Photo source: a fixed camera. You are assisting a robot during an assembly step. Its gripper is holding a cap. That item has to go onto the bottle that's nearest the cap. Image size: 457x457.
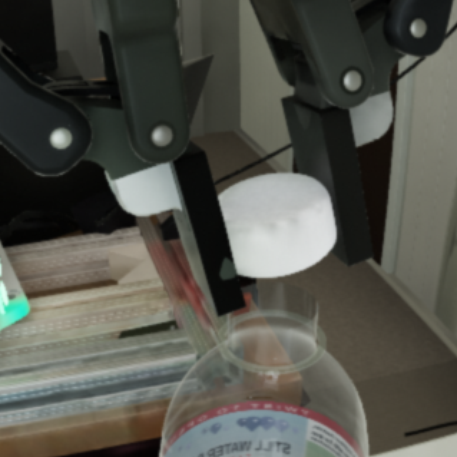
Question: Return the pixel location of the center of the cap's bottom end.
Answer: [276, 242]

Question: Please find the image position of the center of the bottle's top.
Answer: [272, 304]

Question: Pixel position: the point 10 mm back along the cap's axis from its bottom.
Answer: [268, 205]

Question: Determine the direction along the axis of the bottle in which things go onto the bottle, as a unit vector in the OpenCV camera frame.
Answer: [0.03, 0.87, 0.49]

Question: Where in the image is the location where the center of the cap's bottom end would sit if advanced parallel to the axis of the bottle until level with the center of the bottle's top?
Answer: [274, 305]

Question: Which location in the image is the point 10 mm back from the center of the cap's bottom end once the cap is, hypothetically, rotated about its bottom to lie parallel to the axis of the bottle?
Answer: [277, 202]

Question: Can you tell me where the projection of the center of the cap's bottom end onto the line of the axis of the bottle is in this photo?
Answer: [274, 241]

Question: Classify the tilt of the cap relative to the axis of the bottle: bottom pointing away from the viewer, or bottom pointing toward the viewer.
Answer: Away

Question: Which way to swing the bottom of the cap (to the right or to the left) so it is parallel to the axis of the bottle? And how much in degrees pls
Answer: 11 degrees left

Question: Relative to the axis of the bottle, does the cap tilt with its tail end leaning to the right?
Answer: No

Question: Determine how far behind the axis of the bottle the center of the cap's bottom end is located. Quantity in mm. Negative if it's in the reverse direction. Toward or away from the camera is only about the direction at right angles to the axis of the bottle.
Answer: -0.4

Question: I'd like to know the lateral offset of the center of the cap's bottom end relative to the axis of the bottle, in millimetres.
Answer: 0.5
